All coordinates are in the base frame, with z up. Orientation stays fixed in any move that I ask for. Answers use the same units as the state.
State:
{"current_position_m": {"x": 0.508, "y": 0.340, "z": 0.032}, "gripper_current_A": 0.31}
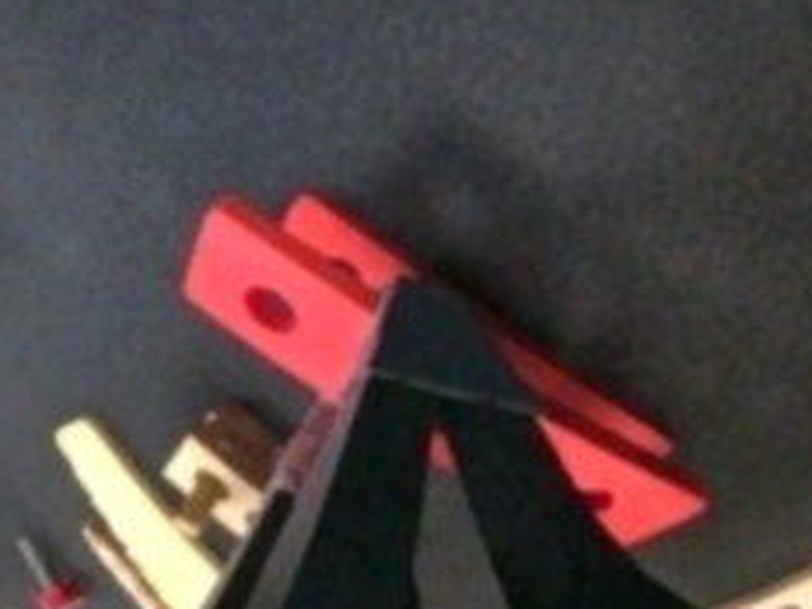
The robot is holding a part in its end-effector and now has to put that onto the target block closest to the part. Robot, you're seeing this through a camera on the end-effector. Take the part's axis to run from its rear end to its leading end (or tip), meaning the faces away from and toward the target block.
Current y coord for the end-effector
0.340

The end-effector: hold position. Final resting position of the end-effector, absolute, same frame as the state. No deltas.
{"x": 0.508, "y": 0.340, "z": 0.032}
